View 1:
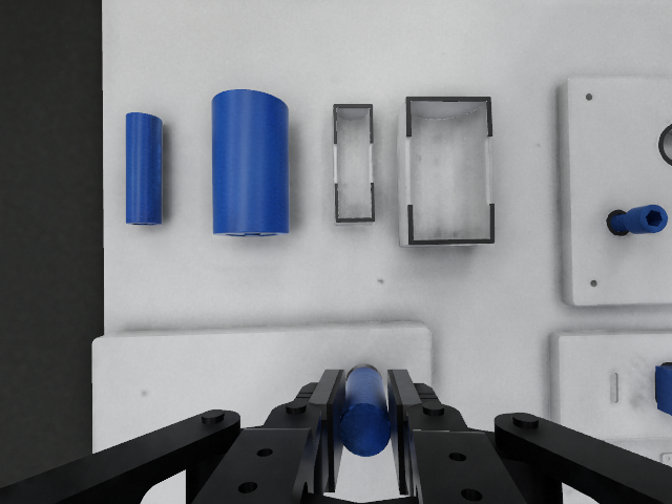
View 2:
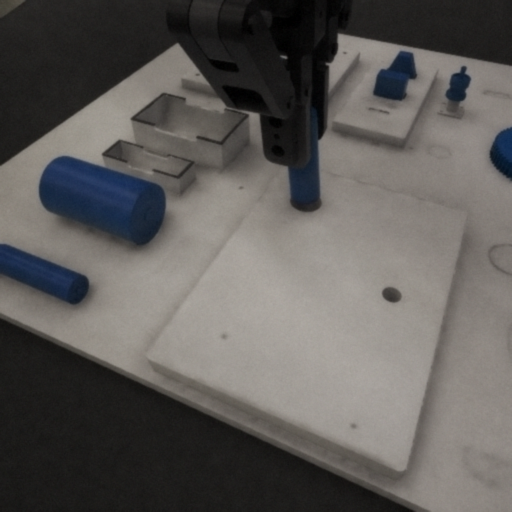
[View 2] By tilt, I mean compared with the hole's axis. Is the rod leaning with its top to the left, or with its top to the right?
Top to the left
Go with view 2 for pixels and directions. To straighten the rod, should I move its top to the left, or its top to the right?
Top to the right
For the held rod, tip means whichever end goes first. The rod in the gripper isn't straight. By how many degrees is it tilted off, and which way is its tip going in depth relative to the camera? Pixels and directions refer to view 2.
6°, tip away from the camera
